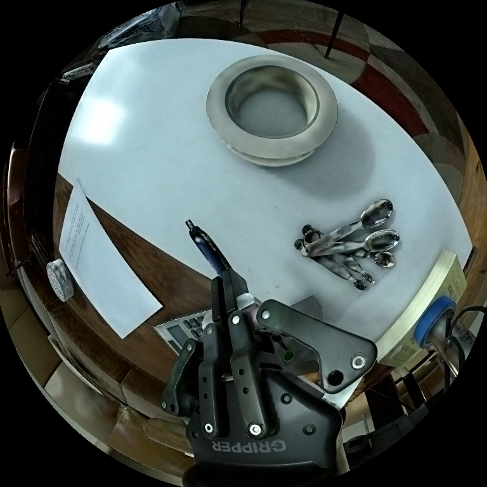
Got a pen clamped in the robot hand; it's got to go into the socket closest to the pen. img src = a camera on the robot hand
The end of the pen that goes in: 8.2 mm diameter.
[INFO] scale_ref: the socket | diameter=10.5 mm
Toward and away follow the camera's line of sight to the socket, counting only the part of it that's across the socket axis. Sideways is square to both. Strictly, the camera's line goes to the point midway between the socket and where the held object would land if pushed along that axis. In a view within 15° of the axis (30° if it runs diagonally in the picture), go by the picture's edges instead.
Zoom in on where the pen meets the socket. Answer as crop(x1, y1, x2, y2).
crop(240, 290, 340, 390)
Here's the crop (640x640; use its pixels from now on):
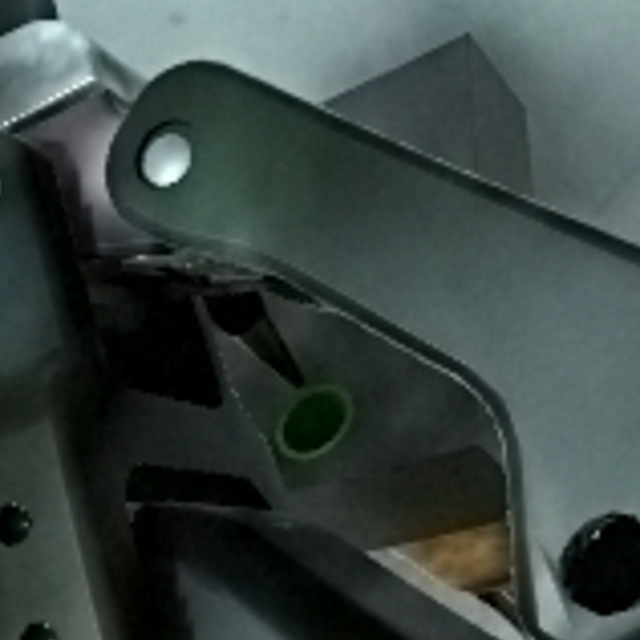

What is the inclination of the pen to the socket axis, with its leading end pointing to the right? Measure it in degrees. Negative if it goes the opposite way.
-6

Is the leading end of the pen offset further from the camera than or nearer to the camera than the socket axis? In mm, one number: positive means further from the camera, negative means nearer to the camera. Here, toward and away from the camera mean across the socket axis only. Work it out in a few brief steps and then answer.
Leading end at (300, 385), socket at (314, 421)
Gap along the axis ≈ 0.1 mm
Pushed straight in, it lands at (301, 385)
Its miss has a component of 34.3 px further from the camera
Scale that way ≈ 4.59 px/mm
Offset = 34.3 / 4.59 = 7.5 mm
=> 7.5
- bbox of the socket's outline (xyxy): [282, 390, 346, 452]
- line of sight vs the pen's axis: 50 deg
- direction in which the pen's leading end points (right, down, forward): [0.58, 0.81, 0.05]
